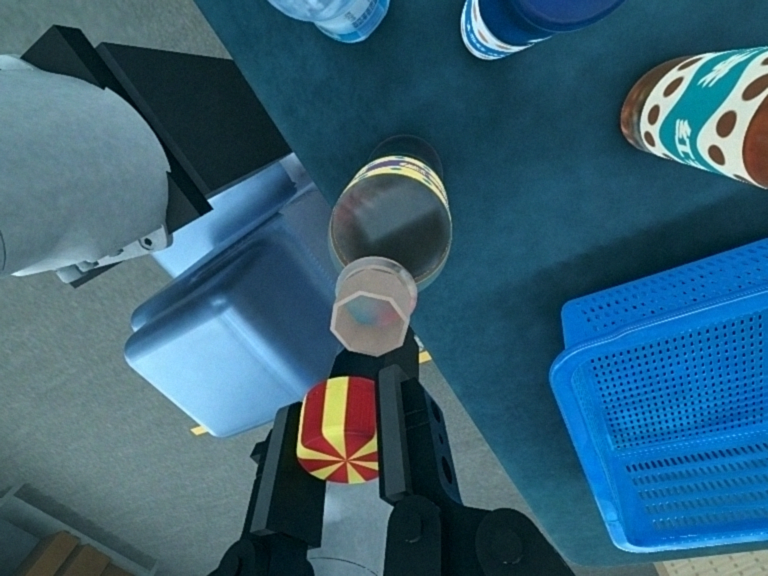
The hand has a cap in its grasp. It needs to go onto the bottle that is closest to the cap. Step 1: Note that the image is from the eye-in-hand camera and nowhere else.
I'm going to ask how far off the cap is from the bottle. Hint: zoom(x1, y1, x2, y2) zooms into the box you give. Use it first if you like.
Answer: zoom(230, 280, 490, 540)
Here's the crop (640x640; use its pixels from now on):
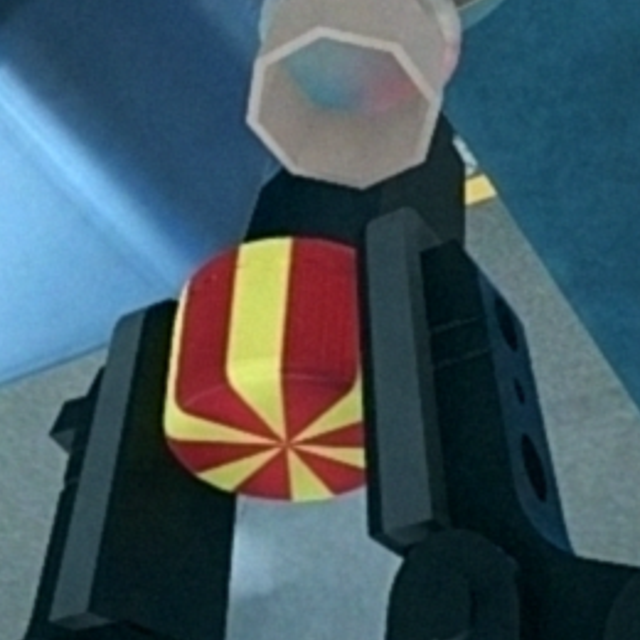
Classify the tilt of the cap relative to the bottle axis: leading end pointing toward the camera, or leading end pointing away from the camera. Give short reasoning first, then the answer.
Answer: If it were straight, the cap would be seen about 51° from end-on
It's seen about 54° from end-on
Its tail end leans 54 - 51 = 3° away from the camera, so its leading end points toward the camera
Final answer: toward
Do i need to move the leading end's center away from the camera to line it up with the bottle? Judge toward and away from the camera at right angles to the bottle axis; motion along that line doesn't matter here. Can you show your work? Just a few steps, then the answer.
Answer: Leading end at (297, 315), bottle at (341, 112)
Gap along the axis ≈ 10.9 mm
Pushed straight on, it lands at (311, 255)
Its miss has a component of 146.4 px away from the camera
Scale that way ≈ 5.42 px/mm
Offset = 146.4 / 5.42 = 27.0 mm
Final answer: no
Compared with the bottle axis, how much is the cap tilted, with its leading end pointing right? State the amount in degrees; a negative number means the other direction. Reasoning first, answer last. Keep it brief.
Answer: Leading end at (297, 315)
10 mm back along its center line: (292, 382)
If it were straight, that would be at (283, 379)
The difference has a component of 9.5 px right
At about 7.94 px/mm, that's 9.5 / 7.94 = 1.2 mm
Its tail end leans asin(1.2 / 10) = 7° that way, so its leading end points left
Final answer: -7
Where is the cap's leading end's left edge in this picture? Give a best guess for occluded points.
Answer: (180, 301)
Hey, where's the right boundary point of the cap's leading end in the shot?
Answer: (411, 328)
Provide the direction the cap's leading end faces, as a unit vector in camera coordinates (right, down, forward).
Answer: [-0.01, -0.56, 0.83]
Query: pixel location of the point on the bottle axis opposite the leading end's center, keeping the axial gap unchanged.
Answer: (329, 166)
